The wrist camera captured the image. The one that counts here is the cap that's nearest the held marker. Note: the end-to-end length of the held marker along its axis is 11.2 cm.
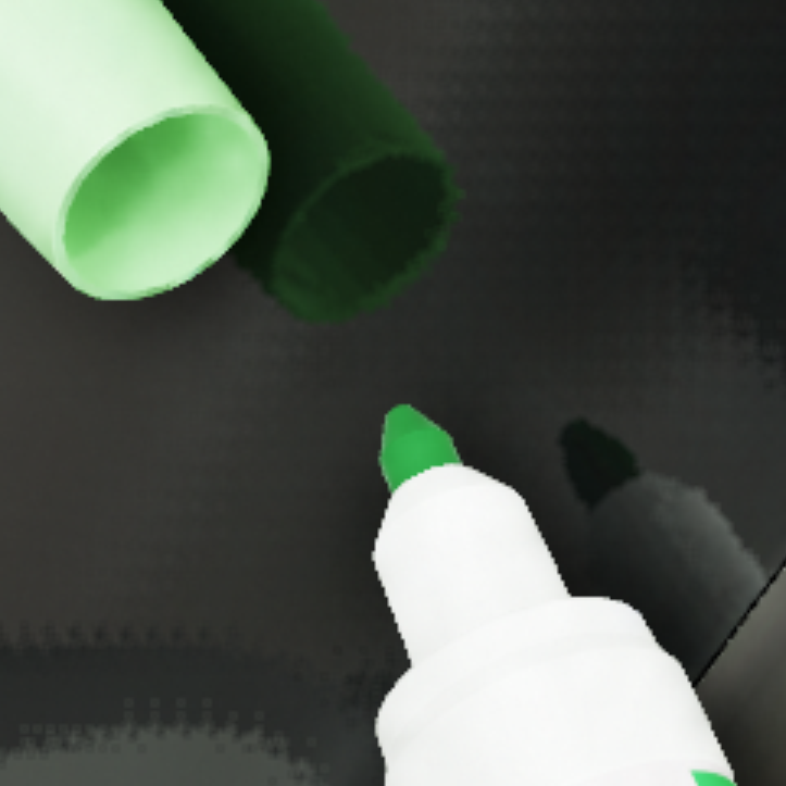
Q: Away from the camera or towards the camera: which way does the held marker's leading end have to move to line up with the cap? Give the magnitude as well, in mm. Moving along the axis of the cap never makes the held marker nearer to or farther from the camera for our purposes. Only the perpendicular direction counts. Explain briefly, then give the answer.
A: Leading end at (398, 412), cap at (164, 204)
Gap along the axis ≈ 23.8 mm
Pushed straight in, it lands at (193, 179)
Its miss has a component of 0.8 px towards the camera
Scale that way ≈ 10.32 px/mm
Offset = 0.8 / 10.32 = 0.1 mm
So: away, 0.1 mm
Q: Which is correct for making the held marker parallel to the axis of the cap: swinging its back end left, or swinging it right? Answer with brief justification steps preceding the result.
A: Leading end at (398, 412)
20 mm back along its center line: (518, 694)
If it were straight, that would be at (600, 641)
The difference has a component of 96.1 px left
At about 18.41 px/mm, that's 96.1 / 18.41 = 5.2 mm
Its back end leans asin(5.2 / 20) = 15° that way, so its leading end points right
So: right
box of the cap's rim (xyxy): [64, 113, 259, 292]
